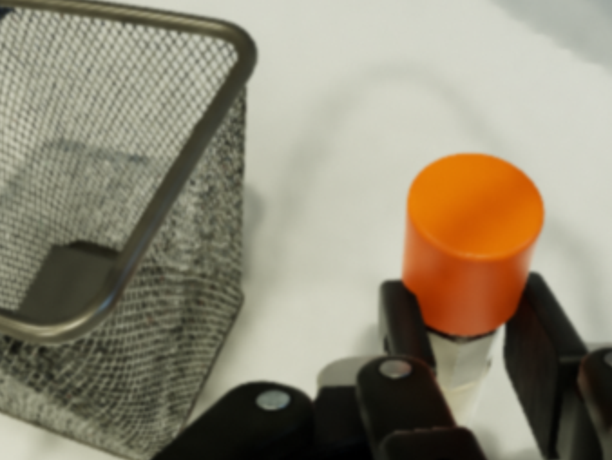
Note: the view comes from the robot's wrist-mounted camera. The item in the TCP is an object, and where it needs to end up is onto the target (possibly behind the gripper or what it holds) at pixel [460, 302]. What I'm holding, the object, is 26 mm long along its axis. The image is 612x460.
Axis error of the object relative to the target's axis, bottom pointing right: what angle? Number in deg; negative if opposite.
0
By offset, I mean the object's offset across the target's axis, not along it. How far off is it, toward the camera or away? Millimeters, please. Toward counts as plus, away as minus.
-2 mm
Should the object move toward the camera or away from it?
toward
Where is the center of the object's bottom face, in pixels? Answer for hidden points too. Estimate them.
[461, 285]
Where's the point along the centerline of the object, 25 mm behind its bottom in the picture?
[475, 206]
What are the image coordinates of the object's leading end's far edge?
[470, 237]
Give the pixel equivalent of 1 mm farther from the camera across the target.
4.2
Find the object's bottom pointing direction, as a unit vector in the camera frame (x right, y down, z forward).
[0.03, 0.49, 0.87]
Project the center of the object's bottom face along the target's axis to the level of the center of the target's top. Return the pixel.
[459, 295]
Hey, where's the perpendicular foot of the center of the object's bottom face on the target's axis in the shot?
[462, 293]
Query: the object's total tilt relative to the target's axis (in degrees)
1 deg
